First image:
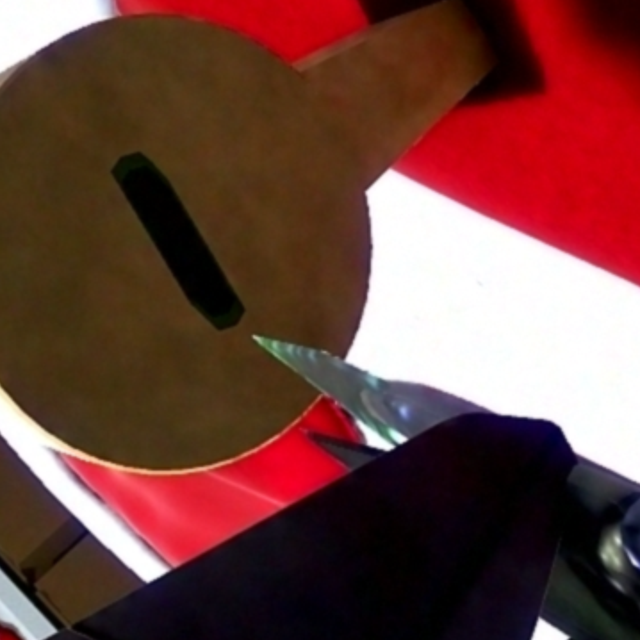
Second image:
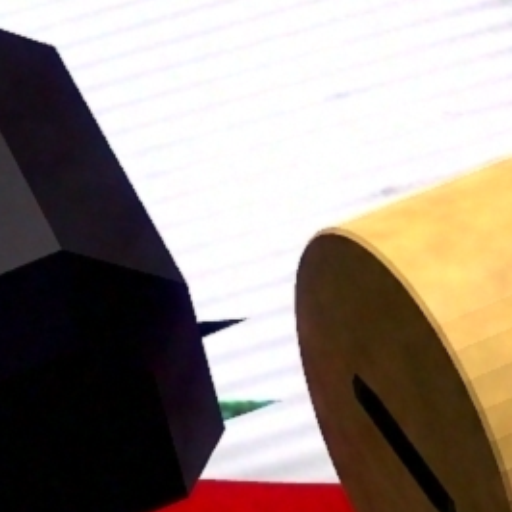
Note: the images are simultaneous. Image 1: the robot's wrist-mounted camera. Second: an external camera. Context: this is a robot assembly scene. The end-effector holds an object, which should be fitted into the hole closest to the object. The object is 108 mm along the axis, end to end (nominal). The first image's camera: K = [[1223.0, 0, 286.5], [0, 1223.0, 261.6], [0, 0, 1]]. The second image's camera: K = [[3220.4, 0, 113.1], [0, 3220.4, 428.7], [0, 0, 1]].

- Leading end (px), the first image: [275, 382]
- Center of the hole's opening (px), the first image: [179, 242]
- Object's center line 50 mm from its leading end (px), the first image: [527, 523]
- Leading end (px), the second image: [269, 357]
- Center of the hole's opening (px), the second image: [403, 448]
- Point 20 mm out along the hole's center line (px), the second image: [258, 508]
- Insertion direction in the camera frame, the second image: [0.90, -0.36, 0.26]
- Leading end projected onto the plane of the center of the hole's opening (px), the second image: [328, 333]
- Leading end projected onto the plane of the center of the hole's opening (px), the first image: [244, 378]
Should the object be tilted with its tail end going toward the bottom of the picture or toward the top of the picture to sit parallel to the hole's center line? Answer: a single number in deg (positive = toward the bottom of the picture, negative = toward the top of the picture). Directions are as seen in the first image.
-10
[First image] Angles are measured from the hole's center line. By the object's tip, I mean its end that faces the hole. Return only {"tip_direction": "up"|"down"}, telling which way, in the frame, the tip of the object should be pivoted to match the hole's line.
{"tip_direction": "down"}
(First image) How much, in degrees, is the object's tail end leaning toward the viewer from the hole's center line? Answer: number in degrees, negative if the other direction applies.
2
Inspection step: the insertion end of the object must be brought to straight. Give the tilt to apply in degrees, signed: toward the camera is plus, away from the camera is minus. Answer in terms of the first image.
2°
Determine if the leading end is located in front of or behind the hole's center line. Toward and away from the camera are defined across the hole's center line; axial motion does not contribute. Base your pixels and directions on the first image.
Behind
